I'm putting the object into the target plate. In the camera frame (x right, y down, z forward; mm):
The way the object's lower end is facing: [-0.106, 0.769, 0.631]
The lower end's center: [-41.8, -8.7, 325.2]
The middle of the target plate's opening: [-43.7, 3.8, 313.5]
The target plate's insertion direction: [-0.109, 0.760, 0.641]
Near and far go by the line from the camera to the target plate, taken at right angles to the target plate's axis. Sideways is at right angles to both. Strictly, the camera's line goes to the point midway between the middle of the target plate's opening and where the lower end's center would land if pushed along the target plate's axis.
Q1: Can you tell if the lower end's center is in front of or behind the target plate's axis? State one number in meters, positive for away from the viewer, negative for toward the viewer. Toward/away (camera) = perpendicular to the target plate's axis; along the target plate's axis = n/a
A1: 0.017
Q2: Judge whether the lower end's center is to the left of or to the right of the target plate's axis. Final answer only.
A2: right
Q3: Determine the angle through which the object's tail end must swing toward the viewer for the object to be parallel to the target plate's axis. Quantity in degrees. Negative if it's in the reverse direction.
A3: 0.8
